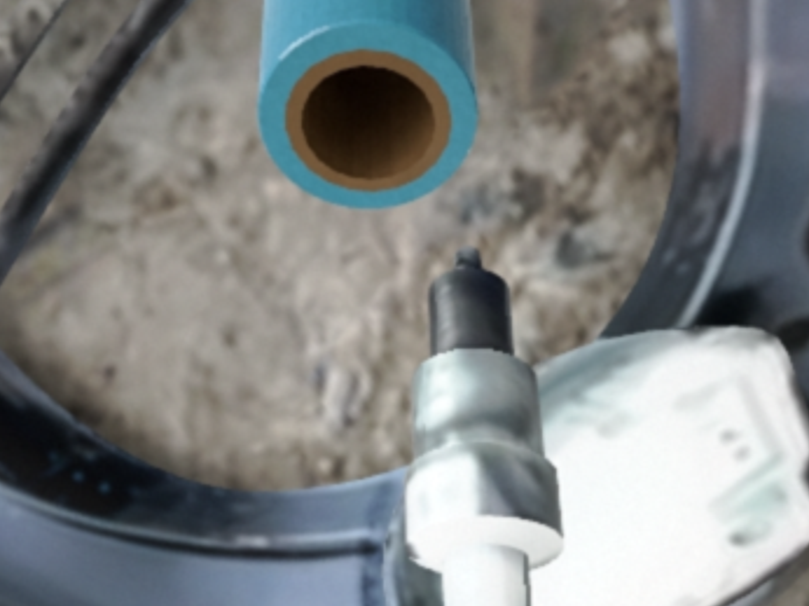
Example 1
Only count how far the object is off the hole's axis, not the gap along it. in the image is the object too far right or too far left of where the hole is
too far right
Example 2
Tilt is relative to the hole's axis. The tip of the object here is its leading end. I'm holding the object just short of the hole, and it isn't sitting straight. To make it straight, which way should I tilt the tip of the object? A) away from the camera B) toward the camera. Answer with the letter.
A
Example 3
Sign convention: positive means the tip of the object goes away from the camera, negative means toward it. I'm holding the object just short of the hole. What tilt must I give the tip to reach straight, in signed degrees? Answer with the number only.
3
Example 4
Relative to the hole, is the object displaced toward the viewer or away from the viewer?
Toward the viewer
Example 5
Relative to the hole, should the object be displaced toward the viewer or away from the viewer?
Away from the viewer
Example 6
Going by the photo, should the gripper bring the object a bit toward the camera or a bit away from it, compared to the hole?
A bit away from the camera, 0.9 mm.
